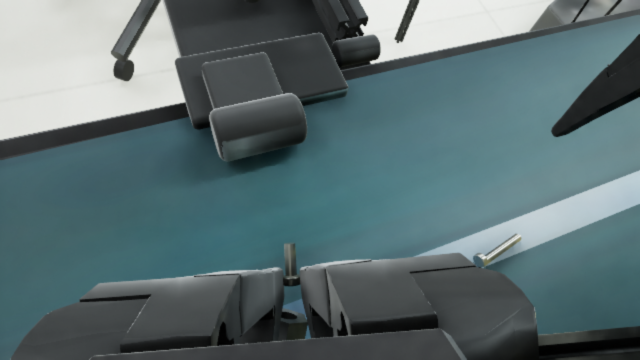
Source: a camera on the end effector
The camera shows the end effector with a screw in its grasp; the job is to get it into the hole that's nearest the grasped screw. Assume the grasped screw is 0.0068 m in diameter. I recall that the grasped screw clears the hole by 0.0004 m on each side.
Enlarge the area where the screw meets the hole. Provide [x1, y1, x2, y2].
[210, 210, 340, 340]
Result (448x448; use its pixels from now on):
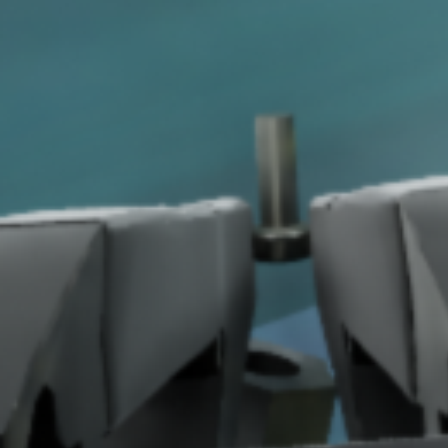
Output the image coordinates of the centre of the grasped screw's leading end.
[282, 256]
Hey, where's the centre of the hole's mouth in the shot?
[263, 363]
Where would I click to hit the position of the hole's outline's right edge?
[301, 370]
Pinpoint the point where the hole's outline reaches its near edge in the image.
[261, 375]
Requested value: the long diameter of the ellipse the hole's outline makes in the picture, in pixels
76 px
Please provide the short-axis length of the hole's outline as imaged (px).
24 px
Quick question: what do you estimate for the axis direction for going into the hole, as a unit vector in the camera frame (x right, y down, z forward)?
[-0.19, 0.98, -0.02]
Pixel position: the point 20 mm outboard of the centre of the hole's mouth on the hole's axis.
[302, 167]
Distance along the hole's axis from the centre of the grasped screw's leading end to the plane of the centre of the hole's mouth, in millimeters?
10.9 mm
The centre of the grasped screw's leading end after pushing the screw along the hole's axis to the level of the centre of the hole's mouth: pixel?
[261, 362]
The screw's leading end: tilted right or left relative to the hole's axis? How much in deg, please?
Right, 14°
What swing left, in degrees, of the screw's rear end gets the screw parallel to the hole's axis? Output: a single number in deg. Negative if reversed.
-14
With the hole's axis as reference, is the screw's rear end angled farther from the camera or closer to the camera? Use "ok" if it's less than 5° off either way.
ok
